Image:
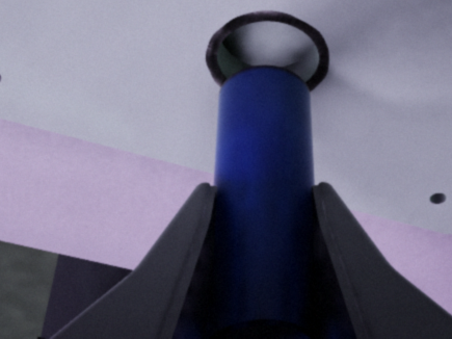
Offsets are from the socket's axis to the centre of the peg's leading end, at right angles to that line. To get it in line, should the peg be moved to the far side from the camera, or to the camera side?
To the camera side, 3 mm.

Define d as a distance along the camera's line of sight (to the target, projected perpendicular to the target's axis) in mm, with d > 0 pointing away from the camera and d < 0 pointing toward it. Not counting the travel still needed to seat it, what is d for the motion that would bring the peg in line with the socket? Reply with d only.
-3

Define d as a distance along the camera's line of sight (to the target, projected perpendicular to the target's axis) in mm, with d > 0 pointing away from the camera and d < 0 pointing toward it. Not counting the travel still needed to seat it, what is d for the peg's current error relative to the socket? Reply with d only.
3
